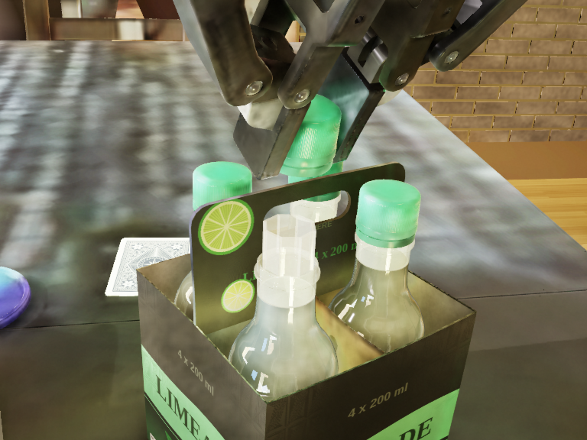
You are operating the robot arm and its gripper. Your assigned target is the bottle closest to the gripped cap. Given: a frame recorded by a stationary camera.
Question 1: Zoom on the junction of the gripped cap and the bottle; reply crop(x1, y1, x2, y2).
crop(180, 90, 370, 280)
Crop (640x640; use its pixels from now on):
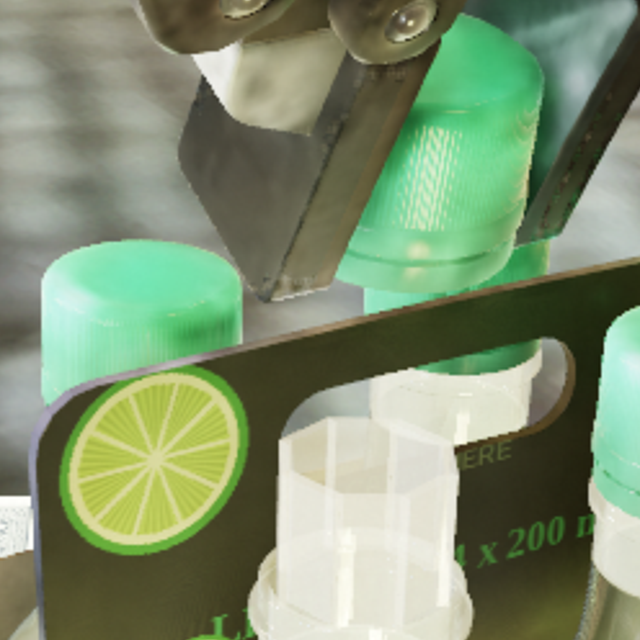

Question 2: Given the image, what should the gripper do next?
Swing the gripped cap's back end 5° to the left and 8° further from the camera, pivoting on its leading end. Move the gripped cap 1.6 mm to the left. Then guide it straight on.
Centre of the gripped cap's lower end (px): (393, 231)
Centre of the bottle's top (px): (367, 457)
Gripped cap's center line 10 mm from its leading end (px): (406, 147)
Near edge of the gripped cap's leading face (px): (389, 293)
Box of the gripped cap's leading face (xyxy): [274, 172, 512, 295]
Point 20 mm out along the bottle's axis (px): (375, 293)
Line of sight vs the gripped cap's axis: 60°
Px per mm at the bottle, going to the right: 9.0
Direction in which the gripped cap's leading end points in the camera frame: [-0.13, 0.81, 0.57]
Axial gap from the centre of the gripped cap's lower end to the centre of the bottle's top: 27.9 mm
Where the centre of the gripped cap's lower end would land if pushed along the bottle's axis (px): (382, 463)
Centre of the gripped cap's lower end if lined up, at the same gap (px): (378, 225)
